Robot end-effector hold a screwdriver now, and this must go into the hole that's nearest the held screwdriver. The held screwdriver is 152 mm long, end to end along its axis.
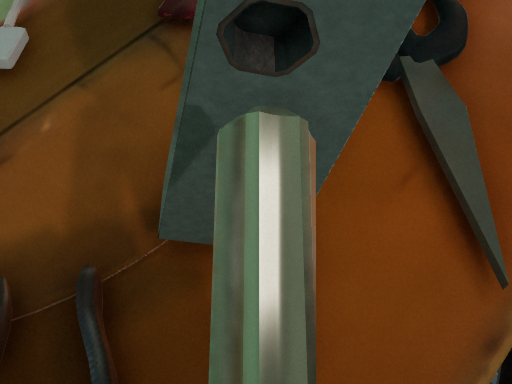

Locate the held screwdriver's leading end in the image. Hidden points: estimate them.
[267, 122]
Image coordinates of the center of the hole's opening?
[269, 38]
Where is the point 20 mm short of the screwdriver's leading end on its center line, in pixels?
[267, 237]
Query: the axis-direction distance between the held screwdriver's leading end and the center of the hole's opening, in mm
25.6 mm
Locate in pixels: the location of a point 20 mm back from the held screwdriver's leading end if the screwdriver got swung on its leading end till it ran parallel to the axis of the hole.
[269, 227]
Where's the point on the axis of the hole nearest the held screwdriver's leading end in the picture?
[271, 140]
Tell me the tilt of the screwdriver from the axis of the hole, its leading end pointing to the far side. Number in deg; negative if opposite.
-10
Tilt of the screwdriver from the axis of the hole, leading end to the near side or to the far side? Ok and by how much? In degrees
near side, 10°
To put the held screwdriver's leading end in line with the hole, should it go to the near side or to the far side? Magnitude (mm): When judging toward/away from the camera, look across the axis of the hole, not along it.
far side, 4.6 mm
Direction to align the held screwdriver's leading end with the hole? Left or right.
right
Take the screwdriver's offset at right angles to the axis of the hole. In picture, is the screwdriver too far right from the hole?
No
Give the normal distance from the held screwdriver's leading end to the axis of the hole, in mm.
4.6 mm
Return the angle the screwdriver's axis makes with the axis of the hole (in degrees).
10°
